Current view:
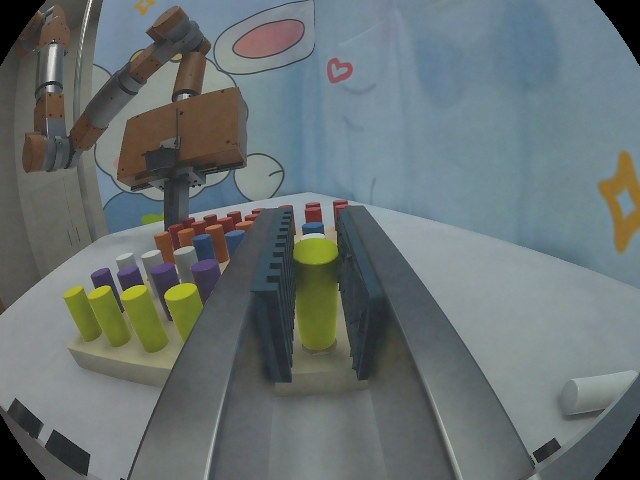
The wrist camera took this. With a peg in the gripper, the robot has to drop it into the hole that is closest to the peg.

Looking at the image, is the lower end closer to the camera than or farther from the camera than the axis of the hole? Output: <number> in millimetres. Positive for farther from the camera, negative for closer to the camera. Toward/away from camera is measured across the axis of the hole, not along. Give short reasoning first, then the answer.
Lower end at (317, 335), hole at (319, 343)
Gap along the axis ≈ 5.4 mm
Pushed straight in, it lands at (318, 345)
Its miss has a component of 2.4 px closer to the camera
Scale that way ≈ 1.61 px/mm
Offset = 2.4 / 1.61 = 1.5 mm
Answer: -1.5
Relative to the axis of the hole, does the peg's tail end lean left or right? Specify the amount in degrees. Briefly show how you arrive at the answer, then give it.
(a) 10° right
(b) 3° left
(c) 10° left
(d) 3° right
Lower end at (317, 335)
30 mm back along its center line: (315, 277)
If it were straight, that would be at (309, 267)
The difference has a component of 5.2 px right
At about 3.09 px/mm, that's 5.2 / 3.09 = 1.7 mm
Its tail end leans asin(1.7 / 30) = 3° that way, so its lower end points left
Answer: d
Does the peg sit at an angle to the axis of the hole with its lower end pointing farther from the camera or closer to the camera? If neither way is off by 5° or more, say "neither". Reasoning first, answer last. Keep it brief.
If it were straight, the peg would be seen about 50° from end-on
It's seen about 38° from end-on
Its tail end leans 50 - 38 = 12° closer to the camera, so its lower end points farther from the camera
Answer: Farther
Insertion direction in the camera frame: [0.09, 0.94, 0.32]
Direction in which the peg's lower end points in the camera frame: [0.01, 0.86, 0.51]
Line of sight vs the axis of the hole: 48°
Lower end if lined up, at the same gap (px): (318, 333)
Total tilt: 13°
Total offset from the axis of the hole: 1.5 mm
